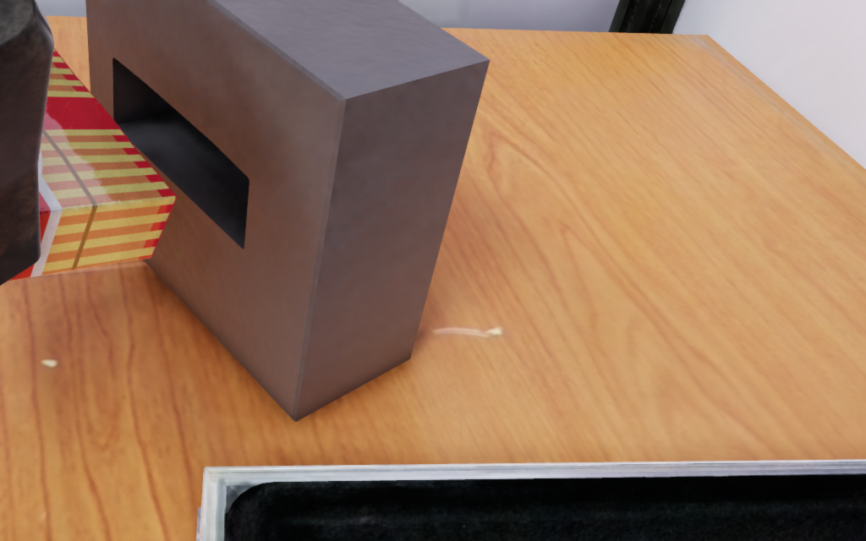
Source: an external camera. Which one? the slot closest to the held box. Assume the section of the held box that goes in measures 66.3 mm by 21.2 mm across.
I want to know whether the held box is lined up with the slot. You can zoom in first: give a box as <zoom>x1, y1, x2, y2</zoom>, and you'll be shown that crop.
<zoom>0, 20, 430, 450</zoom>
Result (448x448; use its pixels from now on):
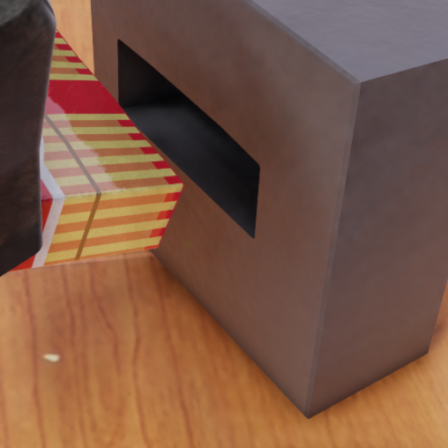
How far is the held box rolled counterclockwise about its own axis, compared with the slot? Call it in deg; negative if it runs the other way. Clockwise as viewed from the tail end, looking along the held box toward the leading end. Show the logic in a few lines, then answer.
Across its leading end, its midline runs from (92, 161) to (115, 95)
Matched to the slot, that would run from (96, 165) to (112, 92)
So it's rolled about 9° clockwise
Answer: -9
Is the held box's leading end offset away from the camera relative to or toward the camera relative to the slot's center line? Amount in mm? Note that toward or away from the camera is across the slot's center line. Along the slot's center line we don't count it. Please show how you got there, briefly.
Leading end at (104, 129), slot at (182, 133)
Gap along the axis ≈ 23.3 mm
Pushed straight in, it lands at (187, 108)
Its miss has a component of 11.7 px toward the camera
Scale that way ≈ 1.71 px/mm
Offset = 11.7 / 1.71 = 6.8 mm
Answer: 6.8 mm toward
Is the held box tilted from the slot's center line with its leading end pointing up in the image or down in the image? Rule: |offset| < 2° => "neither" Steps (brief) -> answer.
Leading end at (104, 129)
10 mm back along its center line: (66, 131)
If it were straight, that would be at (65, 139)
The difference has a component of 7.7 px up in the image
At about 4.27 px/mm, that's 7.7 / 4.27 = 1.8 mm
Its tail end leans asin(1.8 / 10) = 10° that way, so its leading end points down in the image
Answer: Down
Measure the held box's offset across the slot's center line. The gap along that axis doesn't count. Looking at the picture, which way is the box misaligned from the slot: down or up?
Up
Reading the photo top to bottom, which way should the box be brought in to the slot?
Toward the bottom
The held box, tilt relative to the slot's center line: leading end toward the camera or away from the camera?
Away
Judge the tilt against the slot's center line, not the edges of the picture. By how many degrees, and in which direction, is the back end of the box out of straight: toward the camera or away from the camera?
11°, toward the camera
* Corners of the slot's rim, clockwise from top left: (116, 34), (260, 162), (254, 240), (119, 110)
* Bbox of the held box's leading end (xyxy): [32, 17, 187, 248]
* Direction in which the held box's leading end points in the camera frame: [0.61, -0.15, 0.78]
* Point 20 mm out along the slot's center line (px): (114, 152)
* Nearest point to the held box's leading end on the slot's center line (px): (101, 155)
